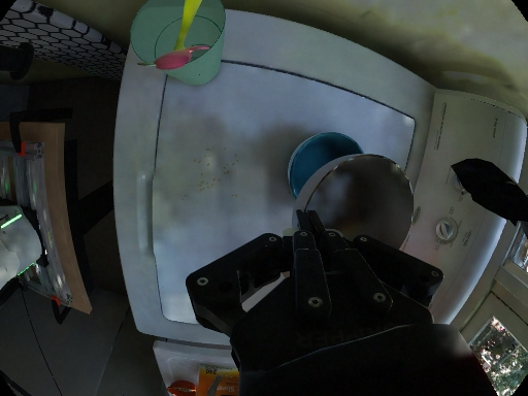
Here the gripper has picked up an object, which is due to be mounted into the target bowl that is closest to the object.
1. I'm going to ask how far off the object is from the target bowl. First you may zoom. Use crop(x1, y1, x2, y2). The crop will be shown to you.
crop(190, 80, 390, 280)
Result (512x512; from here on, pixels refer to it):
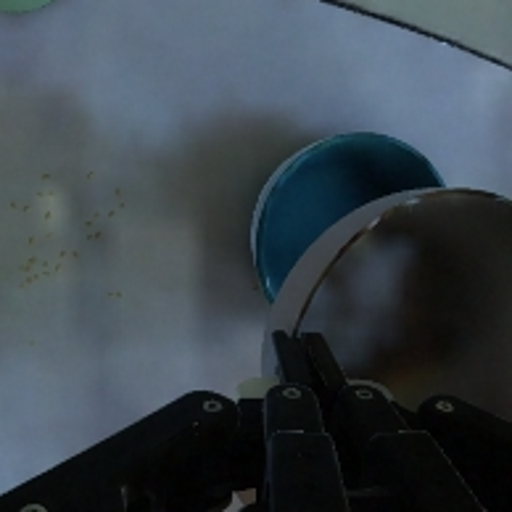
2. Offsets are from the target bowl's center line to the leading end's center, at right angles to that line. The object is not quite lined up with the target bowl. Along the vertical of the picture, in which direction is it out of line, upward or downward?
Downward
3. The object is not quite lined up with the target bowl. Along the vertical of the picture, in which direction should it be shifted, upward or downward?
Upward
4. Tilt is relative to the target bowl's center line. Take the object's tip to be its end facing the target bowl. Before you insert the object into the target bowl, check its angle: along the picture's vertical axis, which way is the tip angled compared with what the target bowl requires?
Down
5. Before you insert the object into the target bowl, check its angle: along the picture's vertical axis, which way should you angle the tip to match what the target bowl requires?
Up
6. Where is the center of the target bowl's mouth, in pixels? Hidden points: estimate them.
[363, 244]
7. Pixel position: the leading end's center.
[373, 314]
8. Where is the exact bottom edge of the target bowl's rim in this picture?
[353, 342]
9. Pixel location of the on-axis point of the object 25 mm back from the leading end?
[400, 333]
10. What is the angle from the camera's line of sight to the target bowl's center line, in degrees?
28
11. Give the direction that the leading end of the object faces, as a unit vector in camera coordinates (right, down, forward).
[-0.12, -0.27, 0.96]
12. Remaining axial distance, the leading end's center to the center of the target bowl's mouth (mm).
Can't tell exactly at this size: about 52 to 82 mm. A closer look would settle it.
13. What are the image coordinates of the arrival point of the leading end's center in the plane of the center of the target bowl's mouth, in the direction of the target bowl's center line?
[322, 271]
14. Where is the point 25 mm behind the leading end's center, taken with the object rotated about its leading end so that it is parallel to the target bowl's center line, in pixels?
[400, 337]
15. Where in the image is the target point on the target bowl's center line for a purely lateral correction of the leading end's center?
[423, 281]
